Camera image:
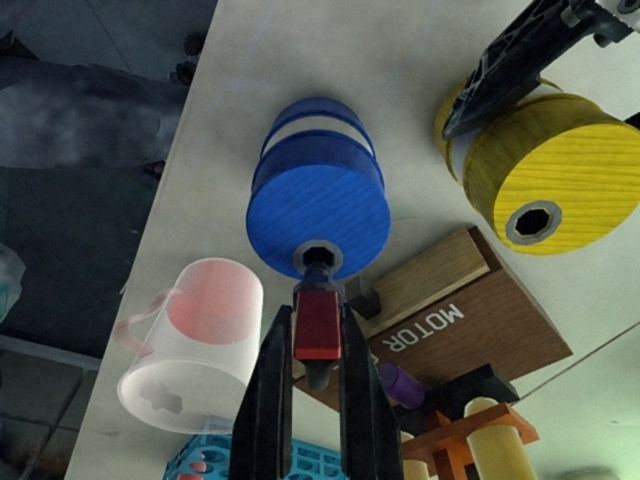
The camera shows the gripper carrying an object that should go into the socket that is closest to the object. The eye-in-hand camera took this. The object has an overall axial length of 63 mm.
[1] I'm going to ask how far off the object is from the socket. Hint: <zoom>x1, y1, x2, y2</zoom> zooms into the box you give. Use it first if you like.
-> <zoom>210, 230, 360, 380</zoom>
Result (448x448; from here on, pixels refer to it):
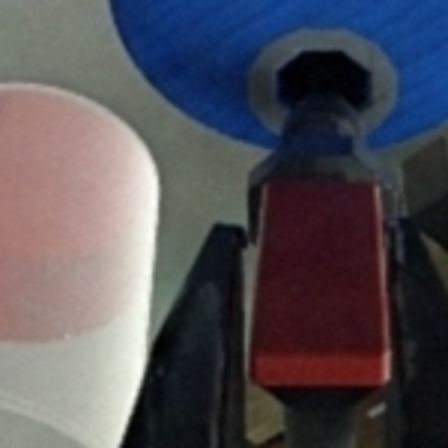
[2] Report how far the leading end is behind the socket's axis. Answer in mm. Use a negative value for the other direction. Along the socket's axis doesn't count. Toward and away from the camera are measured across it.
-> 3.6
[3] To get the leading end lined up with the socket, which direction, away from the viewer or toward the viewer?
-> toward
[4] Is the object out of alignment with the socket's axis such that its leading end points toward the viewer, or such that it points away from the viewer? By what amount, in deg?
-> 10° away
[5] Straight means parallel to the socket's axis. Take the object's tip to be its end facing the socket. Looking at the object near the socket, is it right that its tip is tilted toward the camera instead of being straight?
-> No
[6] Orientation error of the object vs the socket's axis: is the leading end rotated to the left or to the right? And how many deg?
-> 1° right
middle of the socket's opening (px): (322,89)
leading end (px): (323,120)
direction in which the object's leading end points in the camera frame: [0.00, -0.45, 0.89]
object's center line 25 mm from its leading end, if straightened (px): (324,247)
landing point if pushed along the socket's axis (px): (323,108)
